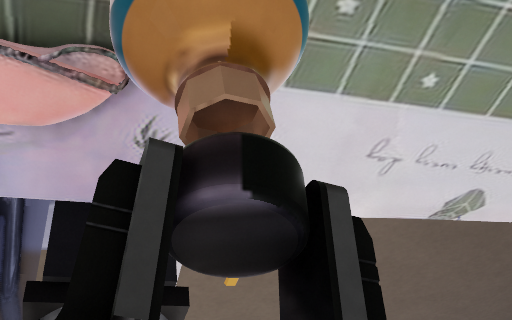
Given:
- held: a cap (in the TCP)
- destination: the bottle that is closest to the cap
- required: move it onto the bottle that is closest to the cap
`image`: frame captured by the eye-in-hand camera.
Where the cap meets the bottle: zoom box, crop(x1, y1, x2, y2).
crop(110, 0, 420, 310)
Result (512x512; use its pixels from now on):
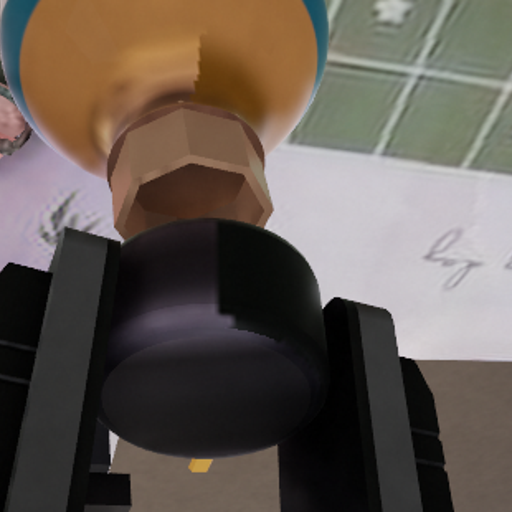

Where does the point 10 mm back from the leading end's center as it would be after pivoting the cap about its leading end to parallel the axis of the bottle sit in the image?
(215, 349)

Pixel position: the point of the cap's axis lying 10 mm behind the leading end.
(206, 350)

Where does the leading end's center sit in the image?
(206, 291)

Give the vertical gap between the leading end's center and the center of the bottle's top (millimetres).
20.0

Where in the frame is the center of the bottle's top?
(193, 218)

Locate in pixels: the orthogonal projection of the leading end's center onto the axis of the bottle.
(208, 316)

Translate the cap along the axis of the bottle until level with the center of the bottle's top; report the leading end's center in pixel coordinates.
(191, 193)

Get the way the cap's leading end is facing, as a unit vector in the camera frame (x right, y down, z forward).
[-0.03, -0.72, 0.69]

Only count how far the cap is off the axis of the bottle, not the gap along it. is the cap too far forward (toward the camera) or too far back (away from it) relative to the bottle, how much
too far forward, 5.1 mm

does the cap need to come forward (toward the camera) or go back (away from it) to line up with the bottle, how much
back, 5.1 mm

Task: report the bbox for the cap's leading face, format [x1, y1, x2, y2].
[94, 210, 316, 358]

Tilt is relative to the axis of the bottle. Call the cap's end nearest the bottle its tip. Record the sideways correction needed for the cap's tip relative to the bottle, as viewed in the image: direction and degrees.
Left, 6.3°

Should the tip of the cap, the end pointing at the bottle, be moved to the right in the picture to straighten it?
No

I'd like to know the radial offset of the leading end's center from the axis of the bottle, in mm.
5.1
